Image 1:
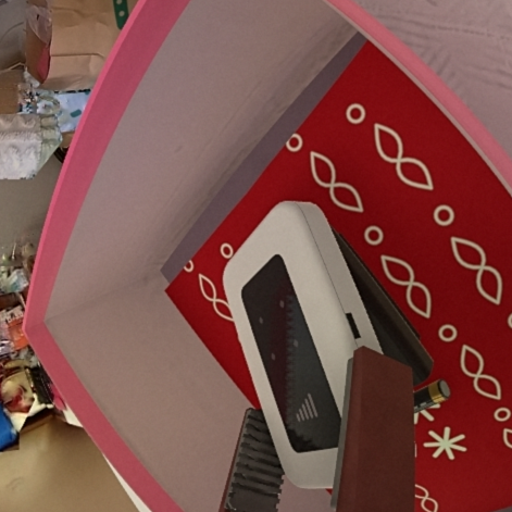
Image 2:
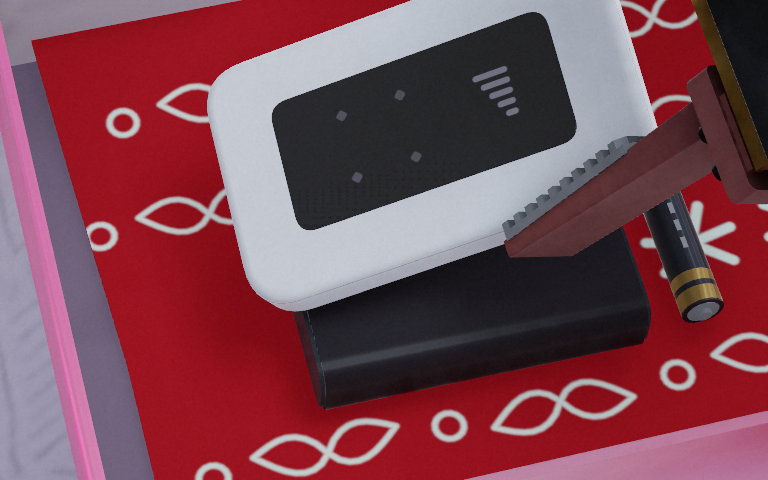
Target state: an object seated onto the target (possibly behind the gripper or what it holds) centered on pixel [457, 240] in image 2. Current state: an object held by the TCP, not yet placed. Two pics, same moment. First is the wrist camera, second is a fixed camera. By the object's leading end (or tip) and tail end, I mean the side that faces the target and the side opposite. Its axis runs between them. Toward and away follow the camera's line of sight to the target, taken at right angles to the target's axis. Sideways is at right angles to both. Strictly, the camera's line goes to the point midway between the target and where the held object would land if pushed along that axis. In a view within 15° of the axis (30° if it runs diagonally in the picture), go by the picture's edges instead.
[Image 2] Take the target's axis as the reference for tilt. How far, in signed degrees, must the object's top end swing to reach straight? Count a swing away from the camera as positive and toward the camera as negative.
+19°
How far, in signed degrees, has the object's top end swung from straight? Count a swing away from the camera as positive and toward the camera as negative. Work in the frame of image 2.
-19°
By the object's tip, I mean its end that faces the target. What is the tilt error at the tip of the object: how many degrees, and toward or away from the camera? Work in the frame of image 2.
19° away from the camera
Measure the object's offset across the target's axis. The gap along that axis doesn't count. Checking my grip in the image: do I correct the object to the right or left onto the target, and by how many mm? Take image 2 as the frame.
Right, 6.2 mm
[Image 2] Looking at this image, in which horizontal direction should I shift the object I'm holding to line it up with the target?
To the right.
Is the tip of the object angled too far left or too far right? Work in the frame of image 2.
Too far right
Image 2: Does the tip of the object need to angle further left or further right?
Further left
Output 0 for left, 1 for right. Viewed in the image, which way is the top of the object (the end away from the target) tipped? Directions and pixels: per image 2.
0
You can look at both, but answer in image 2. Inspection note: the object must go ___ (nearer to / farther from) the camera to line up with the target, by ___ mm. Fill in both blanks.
Nearer to, 10.2 mm
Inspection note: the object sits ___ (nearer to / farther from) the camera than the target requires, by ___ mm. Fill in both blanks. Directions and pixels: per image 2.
Farther from, 10.2 mm
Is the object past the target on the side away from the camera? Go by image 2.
Yes
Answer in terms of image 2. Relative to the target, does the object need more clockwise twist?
No.
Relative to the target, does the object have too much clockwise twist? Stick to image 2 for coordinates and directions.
Yes.
